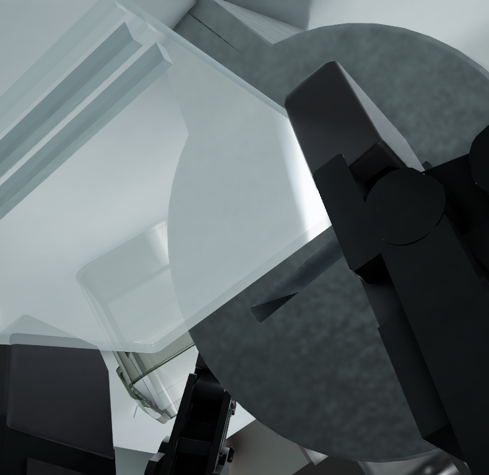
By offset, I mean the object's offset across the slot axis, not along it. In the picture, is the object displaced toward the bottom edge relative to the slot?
Yes

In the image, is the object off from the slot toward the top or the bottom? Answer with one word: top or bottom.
bottom

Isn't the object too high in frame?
No

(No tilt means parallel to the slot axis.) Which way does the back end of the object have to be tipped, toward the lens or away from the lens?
Away from the lens

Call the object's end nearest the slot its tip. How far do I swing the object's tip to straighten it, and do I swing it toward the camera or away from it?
3.7°, toward the camera

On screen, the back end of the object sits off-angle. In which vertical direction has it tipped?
Up

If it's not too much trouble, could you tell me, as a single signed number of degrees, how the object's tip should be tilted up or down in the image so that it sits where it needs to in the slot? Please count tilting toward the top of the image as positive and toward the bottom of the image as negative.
+15.2°

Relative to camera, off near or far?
Near

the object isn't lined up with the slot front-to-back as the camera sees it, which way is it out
forward, toward the camera

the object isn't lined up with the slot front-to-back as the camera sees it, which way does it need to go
back, away from the camera
